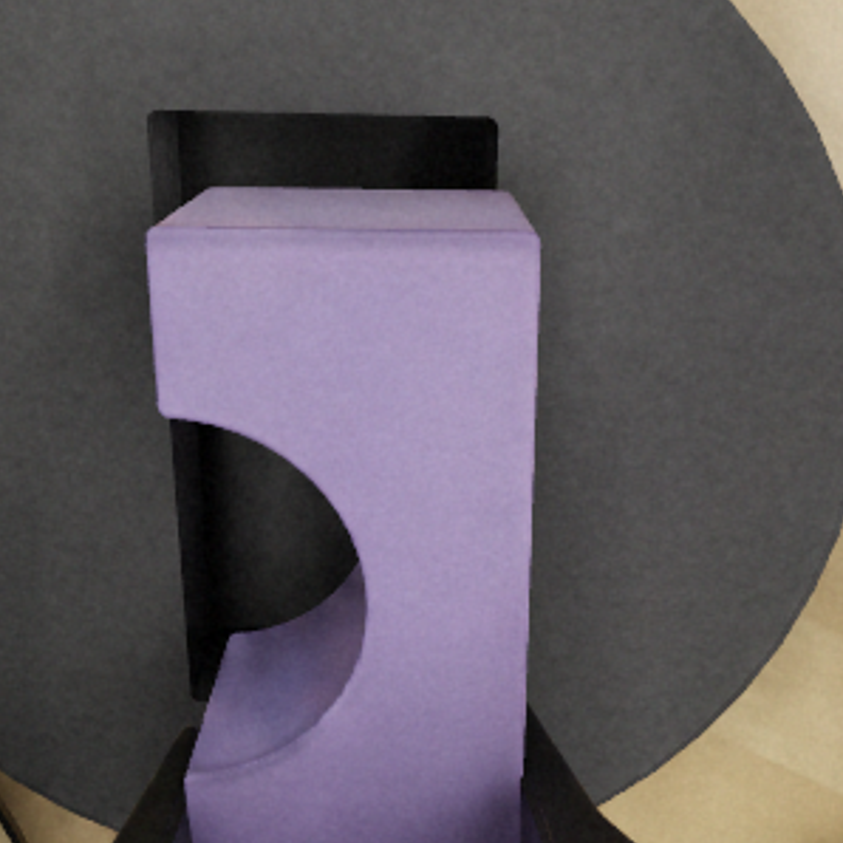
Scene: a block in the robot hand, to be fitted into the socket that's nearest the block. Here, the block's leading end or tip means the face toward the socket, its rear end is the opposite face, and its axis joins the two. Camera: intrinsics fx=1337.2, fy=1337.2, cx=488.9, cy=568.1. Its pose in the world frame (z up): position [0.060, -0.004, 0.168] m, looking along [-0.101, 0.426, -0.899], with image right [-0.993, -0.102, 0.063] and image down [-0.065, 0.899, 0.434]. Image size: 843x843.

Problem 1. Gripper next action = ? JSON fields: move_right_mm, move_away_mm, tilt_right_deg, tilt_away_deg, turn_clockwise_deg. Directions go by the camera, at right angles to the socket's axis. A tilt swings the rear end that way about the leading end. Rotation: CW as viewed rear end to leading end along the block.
{"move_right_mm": -4.9, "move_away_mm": -4.9, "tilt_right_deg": 1, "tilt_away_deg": 4, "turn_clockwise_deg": 0}
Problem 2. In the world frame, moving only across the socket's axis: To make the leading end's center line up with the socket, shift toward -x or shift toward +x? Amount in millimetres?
+x, 5 mm
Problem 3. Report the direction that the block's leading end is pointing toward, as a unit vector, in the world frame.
[-0.02, 0.07, -1.00]
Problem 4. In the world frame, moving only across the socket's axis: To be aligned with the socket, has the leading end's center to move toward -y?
Yes
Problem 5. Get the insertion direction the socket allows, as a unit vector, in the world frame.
[0.00, 0.00, -1.00]
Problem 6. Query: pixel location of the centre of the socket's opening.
[331, 436]
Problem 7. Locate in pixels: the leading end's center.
[364, 493]
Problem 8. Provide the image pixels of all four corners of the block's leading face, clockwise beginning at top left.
[203, 186], [514, 190], [499, 752], [235, 754]
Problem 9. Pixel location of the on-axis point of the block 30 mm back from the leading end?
[354, 582]
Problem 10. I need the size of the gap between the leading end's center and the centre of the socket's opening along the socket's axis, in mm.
6 mm
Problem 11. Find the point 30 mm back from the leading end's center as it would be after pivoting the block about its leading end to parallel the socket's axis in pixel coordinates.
[358, 601]
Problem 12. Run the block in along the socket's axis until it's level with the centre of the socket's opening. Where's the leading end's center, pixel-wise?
[365, 475]
